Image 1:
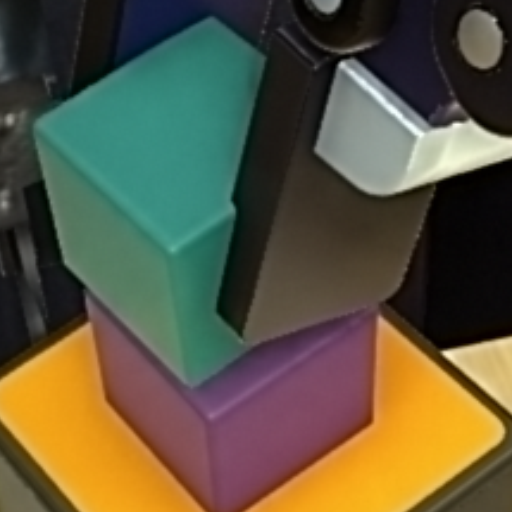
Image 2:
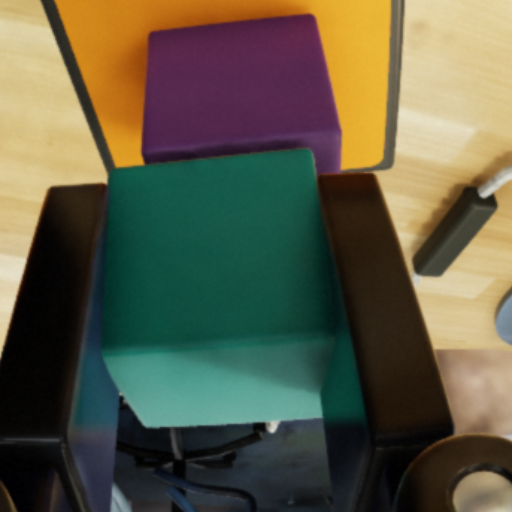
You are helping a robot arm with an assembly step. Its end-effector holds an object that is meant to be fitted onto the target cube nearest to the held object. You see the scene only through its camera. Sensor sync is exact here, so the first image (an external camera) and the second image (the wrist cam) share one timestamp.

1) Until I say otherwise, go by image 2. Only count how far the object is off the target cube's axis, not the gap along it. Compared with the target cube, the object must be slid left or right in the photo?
Right

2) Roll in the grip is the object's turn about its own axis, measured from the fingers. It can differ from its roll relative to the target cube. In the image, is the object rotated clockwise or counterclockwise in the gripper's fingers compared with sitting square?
counterclockwise

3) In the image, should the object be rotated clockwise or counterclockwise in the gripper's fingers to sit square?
clockwise
